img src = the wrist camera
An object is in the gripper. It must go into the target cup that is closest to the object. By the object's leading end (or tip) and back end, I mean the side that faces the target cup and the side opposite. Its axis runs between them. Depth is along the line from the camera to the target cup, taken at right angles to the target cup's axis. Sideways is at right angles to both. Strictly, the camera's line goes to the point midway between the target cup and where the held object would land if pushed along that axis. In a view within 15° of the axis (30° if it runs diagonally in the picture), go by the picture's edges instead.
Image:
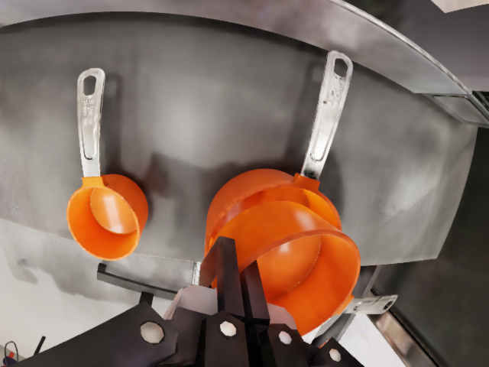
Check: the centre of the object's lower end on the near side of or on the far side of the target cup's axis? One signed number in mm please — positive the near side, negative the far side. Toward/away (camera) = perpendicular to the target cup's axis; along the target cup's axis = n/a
+7.5
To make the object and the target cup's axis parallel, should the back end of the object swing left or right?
Left
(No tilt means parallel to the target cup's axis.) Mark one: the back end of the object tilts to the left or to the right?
right
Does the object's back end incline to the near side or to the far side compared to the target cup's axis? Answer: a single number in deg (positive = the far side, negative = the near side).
+5
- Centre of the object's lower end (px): (268, 258)
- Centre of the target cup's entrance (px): (278, 253)
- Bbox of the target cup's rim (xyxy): [208, 187, 338, 302]
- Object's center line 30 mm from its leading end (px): (291, 294)
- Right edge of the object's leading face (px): (321, 226)
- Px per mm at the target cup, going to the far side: 1.3
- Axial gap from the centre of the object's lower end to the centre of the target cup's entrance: 9.5 mm
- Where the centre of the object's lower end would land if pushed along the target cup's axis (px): (264, 249)
